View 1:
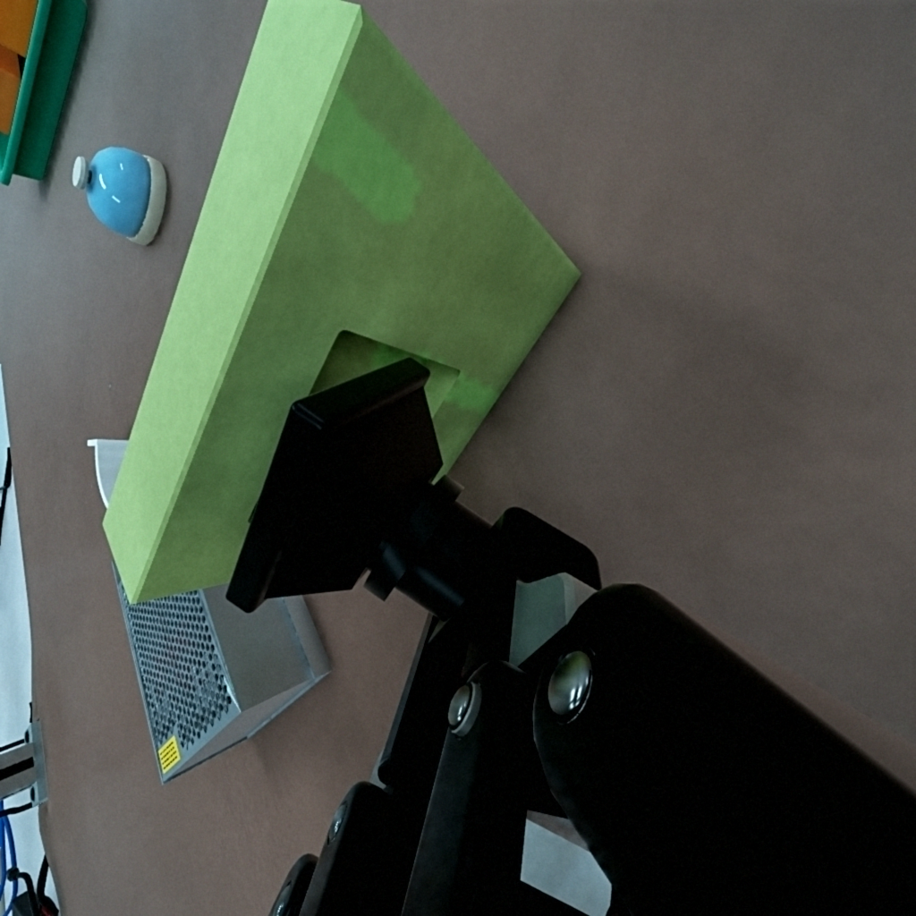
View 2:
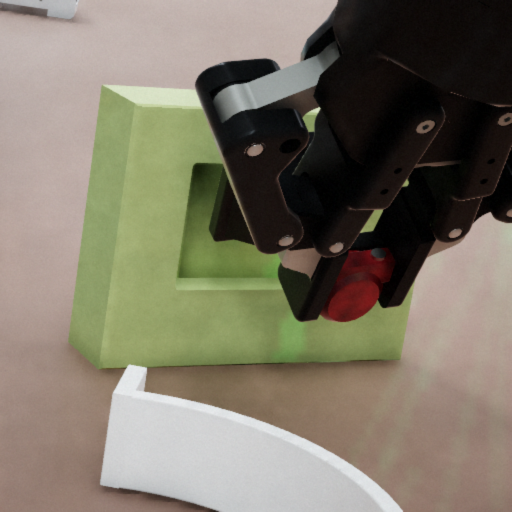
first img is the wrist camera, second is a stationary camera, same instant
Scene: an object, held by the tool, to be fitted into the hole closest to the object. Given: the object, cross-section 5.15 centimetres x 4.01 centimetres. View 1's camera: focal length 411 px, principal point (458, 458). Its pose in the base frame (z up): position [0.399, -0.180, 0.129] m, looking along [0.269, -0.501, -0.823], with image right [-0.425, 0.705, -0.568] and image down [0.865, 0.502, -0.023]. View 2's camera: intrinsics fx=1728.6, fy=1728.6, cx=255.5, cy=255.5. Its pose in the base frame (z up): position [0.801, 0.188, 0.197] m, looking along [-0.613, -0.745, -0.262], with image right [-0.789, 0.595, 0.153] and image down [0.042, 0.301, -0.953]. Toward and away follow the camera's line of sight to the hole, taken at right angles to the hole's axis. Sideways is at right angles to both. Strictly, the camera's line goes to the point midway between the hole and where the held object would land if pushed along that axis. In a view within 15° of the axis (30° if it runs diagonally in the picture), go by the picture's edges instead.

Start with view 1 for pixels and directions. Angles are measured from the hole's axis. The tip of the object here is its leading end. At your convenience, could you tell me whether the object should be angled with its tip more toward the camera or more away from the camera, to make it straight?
Away

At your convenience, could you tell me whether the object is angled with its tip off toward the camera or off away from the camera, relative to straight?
Toward

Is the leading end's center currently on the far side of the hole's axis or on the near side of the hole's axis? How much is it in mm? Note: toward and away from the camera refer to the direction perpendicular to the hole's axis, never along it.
18 mm to the near side

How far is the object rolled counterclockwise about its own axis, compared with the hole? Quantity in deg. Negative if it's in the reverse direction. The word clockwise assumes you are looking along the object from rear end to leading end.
9.9

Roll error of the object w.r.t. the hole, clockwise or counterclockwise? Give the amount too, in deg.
9.9° counterclockwise

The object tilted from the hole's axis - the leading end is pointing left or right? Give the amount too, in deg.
14.7° left

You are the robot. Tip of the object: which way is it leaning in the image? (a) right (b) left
b

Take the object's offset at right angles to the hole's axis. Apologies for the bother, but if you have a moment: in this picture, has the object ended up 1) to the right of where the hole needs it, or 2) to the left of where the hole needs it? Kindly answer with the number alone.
2
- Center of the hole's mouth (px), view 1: (362, 441)
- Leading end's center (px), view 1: (319, 469)
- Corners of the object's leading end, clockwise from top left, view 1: (288, 398), (409, 353), (335, 505), (220, 598)
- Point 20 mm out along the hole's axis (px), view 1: (404, 489)
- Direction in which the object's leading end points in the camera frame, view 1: [-0.82, -0.57, 0.06]
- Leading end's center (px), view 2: (287, 176)
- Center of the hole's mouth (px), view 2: (256, 228)
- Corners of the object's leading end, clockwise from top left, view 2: (227, 138), (370, 123), (343, 212), (206, 229)
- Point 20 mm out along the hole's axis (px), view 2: (284, 245)
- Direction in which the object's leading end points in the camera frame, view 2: [-0.36, -0.68, 0.63]
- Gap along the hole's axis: 13 mm
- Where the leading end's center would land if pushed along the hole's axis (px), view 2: (268, 166)
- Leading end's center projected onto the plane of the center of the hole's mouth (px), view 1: (291, 432)

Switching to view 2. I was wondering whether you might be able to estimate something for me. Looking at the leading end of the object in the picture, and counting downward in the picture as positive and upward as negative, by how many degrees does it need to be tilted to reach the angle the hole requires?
+22.9°

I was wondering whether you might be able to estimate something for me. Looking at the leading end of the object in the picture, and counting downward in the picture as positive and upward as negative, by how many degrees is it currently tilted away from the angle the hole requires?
-22.9°

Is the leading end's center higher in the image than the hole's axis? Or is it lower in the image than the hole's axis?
Higher

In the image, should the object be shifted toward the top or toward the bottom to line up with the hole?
Toward the bottom
